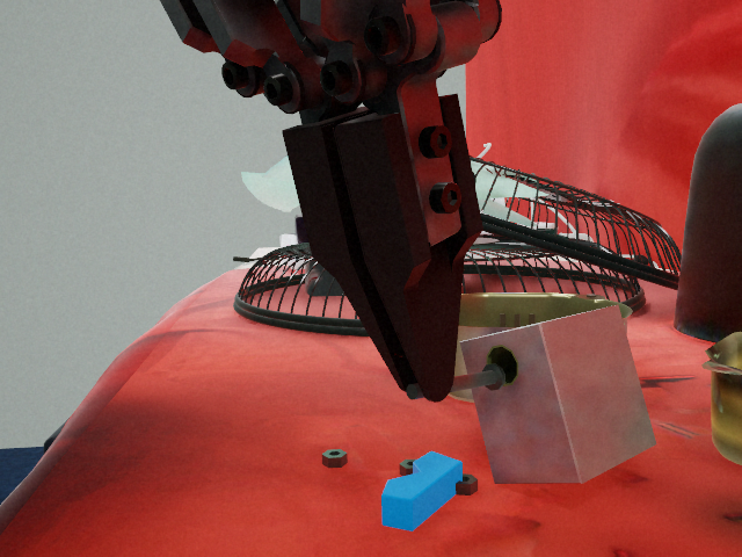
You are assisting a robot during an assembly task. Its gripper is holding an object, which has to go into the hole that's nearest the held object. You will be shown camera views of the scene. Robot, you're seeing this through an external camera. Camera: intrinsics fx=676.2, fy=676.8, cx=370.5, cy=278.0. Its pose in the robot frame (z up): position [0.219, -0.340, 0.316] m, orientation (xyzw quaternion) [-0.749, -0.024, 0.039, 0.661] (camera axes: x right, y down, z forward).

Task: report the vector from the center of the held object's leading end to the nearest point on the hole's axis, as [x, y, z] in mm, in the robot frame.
[-0.2, 0.2, 2.2]

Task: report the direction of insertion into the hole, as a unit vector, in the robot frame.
[0.70, 0.72, 0.00]

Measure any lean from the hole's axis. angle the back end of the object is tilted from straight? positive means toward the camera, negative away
+2°

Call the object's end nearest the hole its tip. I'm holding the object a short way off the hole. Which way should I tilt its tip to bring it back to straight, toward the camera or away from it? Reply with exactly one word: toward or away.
toward

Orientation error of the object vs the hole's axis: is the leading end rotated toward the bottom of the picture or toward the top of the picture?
down

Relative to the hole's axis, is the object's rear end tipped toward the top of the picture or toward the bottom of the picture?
up

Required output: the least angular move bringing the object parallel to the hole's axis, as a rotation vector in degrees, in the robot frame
[3, -3, -1]

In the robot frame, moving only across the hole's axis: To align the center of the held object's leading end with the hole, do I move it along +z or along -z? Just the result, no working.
+z

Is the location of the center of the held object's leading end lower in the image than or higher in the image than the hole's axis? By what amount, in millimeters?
2.1 mm lower
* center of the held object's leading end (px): (498, 376)
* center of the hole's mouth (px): (502, 365)
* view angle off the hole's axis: 41°
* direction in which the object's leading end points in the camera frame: [0.75, -0.02, 0.66]
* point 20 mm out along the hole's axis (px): (444, 382)
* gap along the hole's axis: 1.7 mm
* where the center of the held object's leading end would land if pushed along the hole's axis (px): (502, 374)
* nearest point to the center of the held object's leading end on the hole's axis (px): (497, 366)
